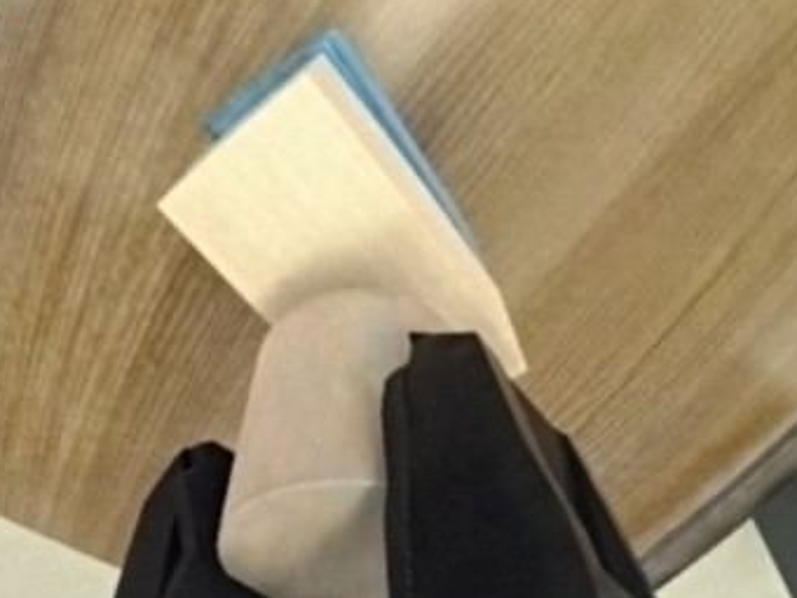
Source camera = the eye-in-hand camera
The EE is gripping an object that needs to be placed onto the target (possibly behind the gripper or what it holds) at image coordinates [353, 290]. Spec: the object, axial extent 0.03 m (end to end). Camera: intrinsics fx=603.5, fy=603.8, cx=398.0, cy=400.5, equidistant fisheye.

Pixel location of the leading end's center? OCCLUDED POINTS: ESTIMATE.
[362, 374]

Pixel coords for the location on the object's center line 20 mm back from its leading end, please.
[357, 492]

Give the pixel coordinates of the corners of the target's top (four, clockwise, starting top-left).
[149, 203], [305, 71], [531, 373], [390, 450]

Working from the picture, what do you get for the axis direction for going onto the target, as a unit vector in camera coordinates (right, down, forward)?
[-0.03, -0.62, 0.78]

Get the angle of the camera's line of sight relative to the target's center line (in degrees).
28

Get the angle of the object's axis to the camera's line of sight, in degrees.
41

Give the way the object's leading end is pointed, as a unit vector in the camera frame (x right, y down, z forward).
[-0.01, -0.69, 0.72]

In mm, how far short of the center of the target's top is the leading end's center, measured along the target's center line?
14.8 mm

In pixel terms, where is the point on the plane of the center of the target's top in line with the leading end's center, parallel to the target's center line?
[364, 319]

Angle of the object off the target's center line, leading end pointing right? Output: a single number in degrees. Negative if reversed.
1

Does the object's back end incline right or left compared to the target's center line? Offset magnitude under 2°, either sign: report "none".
none

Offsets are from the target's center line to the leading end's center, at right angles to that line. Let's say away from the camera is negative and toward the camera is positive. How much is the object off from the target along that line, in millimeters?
-5.0 mm

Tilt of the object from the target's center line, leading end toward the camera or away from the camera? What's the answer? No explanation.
Toward

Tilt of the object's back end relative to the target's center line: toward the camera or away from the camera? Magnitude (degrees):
5° away
